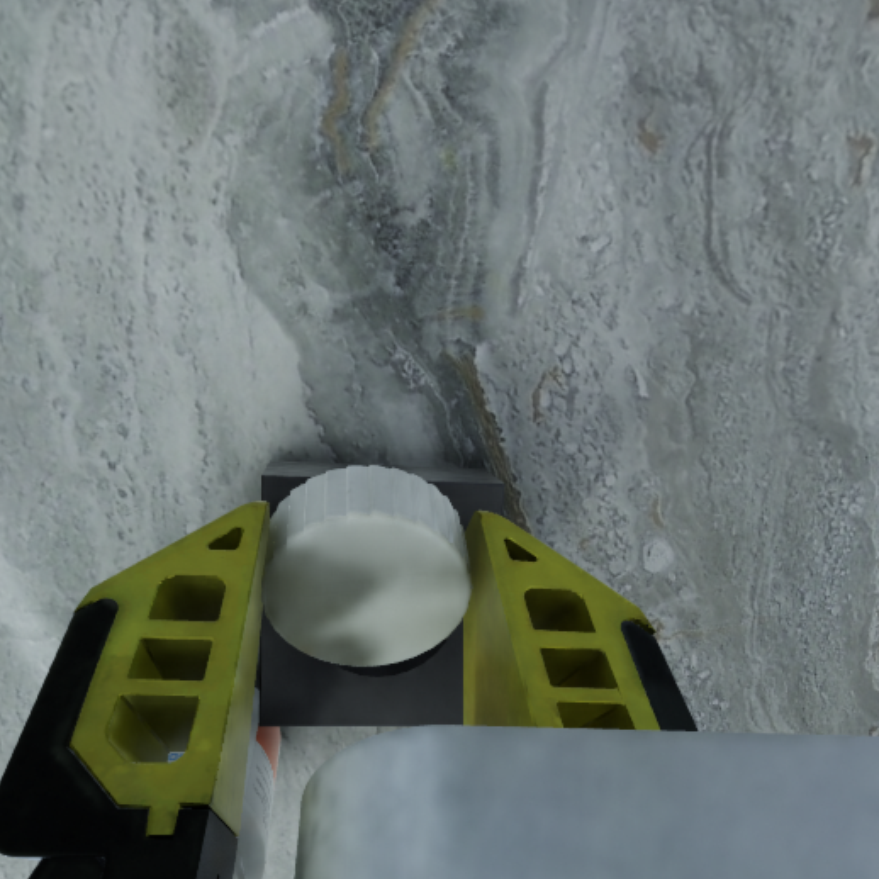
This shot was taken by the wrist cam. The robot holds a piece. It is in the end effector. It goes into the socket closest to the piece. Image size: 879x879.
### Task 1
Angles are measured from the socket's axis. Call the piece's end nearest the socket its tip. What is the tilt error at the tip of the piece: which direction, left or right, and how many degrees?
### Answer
Right, 6°
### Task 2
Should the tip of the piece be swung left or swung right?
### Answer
It should be swung left.
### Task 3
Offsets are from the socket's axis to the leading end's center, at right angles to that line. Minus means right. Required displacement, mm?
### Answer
-0.9 mm
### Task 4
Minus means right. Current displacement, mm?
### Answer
0.9 mm
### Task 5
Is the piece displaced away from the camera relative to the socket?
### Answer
No
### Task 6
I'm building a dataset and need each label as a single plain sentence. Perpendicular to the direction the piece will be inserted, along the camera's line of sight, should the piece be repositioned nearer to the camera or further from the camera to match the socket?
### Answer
It should be repositioned further from the camera.
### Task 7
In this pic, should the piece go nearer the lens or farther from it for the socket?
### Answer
Farther
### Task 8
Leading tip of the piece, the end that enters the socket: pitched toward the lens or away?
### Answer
Toward the lens
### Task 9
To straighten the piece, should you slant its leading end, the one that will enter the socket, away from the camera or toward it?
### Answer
away
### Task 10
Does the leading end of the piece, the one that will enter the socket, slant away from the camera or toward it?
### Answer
toward
